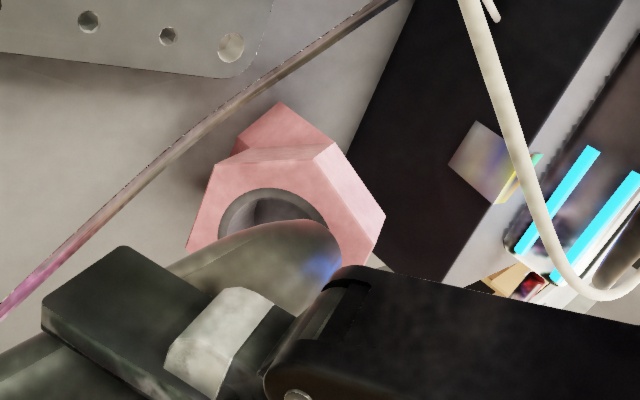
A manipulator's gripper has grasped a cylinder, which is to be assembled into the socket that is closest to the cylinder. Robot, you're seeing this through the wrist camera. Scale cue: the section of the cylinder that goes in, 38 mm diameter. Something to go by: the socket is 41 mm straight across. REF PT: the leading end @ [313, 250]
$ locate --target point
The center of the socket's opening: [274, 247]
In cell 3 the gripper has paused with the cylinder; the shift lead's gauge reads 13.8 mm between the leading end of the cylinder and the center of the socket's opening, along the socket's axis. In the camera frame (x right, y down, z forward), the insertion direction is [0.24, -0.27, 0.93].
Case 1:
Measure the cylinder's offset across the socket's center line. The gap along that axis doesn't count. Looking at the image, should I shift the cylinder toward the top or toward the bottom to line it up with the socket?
Shift it toward the bottom of the image.
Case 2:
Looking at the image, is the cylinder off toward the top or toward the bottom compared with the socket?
It's off toward the top of the image.
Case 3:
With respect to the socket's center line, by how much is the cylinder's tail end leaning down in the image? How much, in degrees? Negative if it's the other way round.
3
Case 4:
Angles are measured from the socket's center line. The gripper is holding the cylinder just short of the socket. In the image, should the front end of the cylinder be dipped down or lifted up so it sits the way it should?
down
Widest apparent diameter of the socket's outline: 104 px
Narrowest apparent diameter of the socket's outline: 91 px
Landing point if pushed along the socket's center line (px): [322, 237]
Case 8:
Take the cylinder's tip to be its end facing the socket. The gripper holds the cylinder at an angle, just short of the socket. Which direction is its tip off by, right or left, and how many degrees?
Right, 17 degrees
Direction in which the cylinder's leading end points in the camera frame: [0.51, -0.30, 0.81]
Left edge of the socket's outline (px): [226, 242]
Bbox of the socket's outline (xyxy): [226, 197, 324, 294]
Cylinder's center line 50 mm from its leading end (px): [217, 321]
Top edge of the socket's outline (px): [272, 197]
